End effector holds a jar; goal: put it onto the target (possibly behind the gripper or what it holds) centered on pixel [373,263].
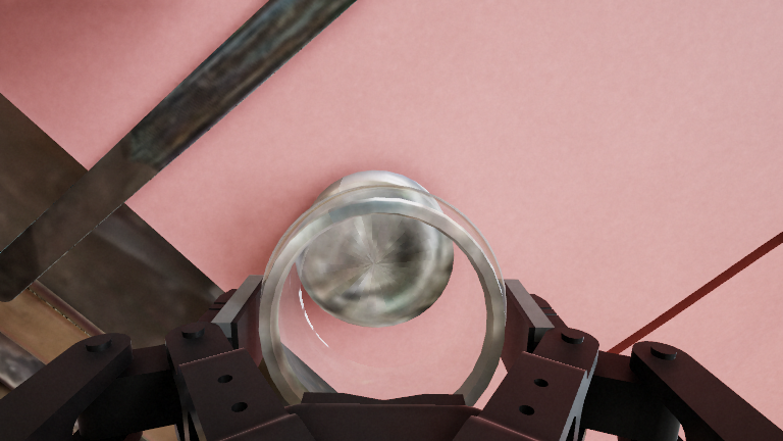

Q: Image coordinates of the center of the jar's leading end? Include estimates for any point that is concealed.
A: (385, 284)

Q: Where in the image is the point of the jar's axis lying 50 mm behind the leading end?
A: (382, 312)

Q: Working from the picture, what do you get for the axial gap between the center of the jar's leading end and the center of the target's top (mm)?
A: 11.9 mm

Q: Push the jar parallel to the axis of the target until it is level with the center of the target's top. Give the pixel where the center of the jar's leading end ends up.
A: (385, 271)

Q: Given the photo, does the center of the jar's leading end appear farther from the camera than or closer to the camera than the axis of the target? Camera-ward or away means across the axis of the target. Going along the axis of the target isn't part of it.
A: Farther

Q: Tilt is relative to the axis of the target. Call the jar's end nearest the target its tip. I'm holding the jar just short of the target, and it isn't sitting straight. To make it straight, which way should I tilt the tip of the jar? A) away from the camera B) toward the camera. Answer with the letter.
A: B

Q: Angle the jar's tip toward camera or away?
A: toward
